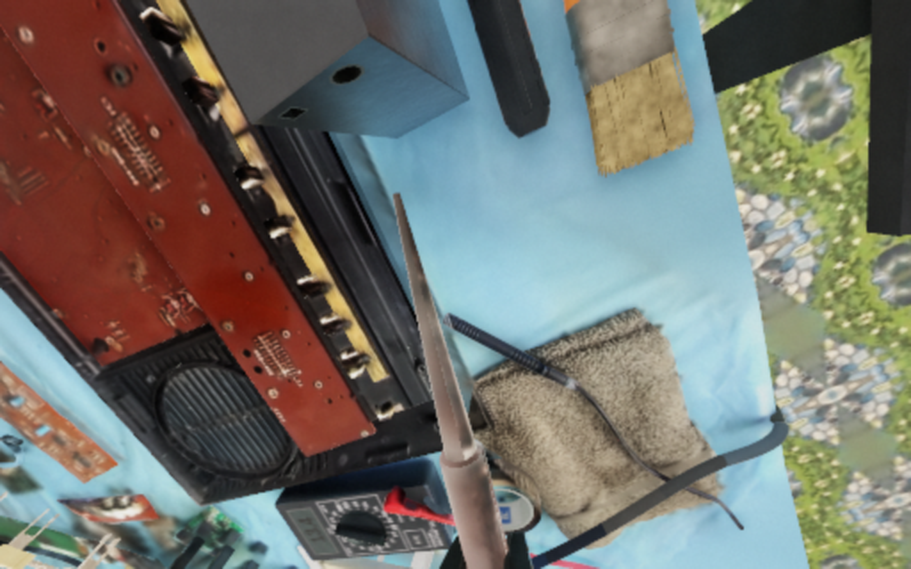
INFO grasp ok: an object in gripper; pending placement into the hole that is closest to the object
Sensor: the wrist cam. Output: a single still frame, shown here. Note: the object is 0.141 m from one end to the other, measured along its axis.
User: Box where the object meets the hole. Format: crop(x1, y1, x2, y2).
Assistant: crop(230, 0, 580, 350)
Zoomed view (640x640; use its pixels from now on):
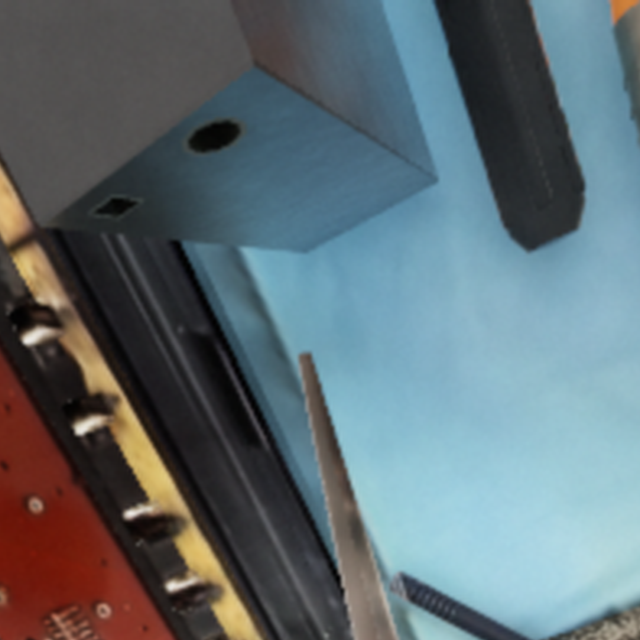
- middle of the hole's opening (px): (214, 137)
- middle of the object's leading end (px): (304, 354)
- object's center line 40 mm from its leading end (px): (373, 629)
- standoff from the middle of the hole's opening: 28.2 mm
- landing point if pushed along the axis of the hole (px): (210, 131)

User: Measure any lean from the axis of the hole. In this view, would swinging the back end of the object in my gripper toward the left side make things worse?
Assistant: Yes

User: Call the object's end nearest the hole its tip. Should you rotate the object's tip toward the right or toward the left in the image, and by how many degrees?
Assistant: Toward the left, 9°

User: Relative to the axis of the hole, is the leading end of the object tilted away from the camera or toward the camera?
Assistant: away

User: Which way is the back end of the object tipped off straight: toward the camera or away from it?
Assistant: The back end is tipped toward the camera.

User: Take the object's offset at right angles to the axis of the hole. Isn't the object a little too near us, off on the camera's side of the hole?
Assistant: Yes

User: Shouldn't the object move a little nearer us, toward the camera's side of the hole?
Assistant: No
